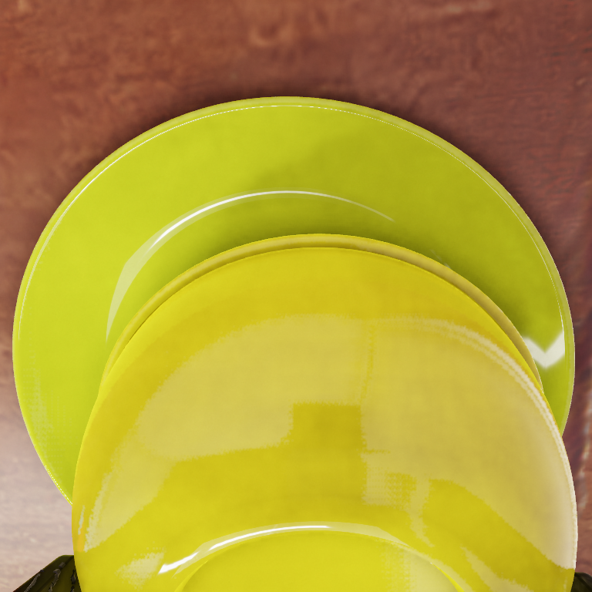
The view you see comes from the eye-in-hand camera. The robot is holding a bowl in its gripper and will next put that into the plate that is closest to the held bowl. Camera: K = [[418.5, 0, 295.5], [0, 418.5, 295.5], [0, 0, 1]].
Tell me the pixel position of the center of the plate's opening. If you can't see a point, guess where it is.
[286, 400]

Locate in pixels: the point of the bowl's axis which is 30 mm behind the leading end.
[318, 550]

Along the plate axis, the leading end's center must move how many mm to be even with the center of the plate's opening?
7.7 mm

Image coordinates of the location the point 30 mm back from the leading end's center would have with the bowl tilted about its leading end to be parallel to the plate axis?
[317, 542]

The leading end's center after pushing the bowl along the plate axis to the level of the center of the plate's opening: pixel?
[316, 431]

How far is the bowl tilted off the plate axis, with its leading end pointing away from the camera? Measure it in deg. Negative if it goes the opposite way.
-4

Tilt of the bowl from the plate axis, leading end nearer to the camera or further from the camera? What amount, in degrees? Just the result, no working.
nearer, 4 degrees

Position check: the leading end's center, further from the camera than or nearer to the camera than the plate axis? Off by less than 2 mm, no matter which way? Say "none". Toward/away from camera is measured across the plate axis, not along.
further

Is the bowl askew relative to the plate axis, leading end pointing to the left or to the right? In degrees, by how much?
left, 1 degree

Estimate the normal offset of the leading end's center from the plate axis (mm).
12.9 mm
